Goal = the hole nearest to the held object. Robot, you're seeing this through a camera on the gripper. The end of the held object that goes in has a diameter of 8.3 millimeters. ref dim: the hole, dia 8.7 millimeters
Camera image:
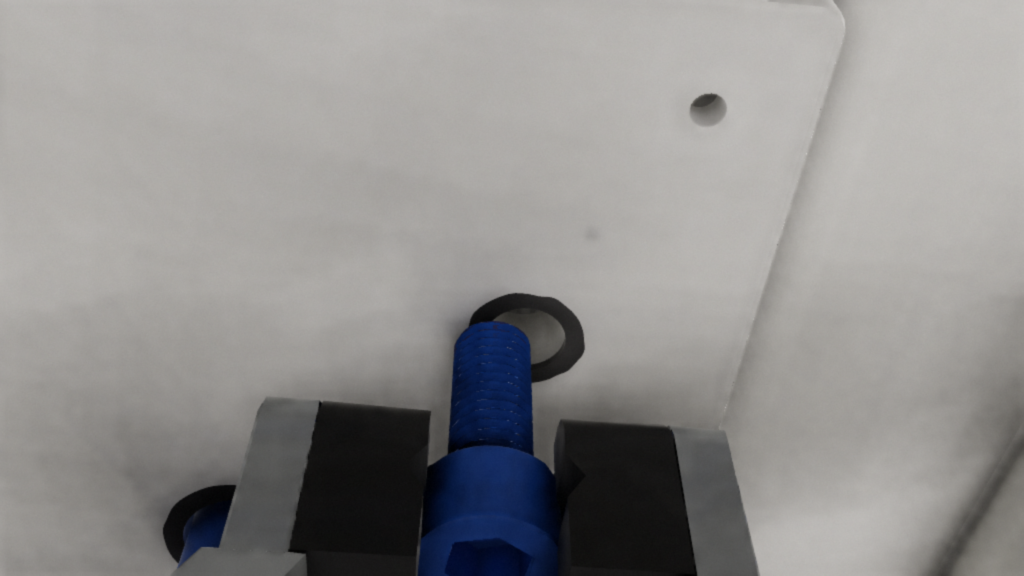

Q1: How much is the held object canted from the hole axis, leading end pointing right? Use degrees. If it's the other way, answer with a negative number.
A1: 0
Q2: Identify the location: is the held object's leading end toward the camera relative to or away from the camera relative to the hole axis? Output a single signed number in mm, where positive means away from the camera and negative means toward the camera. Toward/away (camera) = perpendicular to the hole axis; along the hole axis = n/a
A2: +0.1
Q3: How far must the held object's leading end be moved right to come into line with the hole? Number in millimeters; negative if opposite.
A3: +3.5
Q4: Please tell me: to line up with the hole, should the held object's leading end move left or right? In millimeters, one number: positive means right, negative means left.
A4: +3.5
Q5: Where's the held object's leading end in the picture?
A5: (492, 347)
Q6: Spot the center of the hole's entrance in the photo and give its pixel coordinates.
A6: (524, 340)
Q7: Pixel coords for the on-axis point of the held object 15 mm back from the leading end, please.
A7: (489, 449)
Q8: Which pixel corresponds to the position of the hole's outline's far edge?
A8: (524, 370)
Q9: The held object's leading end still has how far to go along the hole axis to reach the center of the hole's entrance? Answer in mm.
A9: 1.0 mm
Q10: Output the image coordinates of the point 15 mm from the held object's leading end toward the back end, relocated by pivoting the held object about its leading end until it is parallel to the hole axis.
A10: (490, 449)
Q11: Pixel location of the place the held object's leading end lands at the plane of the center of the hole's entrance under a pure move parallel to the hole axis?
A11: (492, 341)
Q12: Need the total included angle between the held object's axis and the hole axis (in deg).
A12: 0
